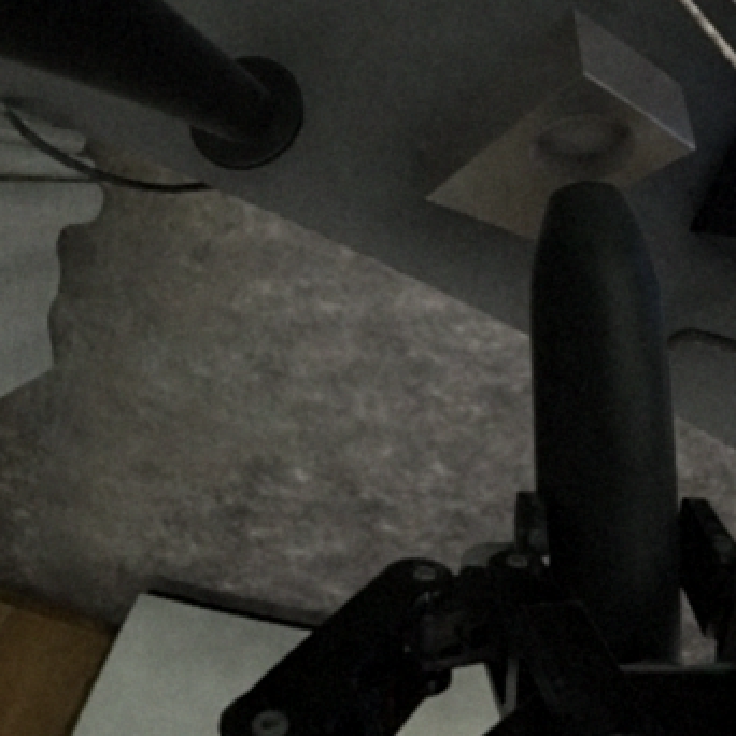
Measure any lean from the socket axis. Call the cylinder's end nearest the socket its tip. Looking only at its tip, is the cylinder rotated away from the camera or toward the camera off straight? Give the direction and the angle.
Toward the camera, 4°
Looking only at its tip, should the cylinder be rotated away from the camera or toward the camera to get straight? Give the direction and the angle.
Away from the camera, 4°
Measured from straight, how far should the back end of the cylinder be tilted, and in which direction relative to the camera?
4°, toward the camera
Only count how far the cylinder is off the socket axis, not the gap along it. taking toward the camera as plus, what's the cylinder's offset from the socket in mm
-8 mm
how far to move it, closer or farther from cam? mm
closer, 8 mm
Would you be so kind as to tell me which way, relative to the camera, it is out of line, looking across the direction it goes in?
Away from the camera
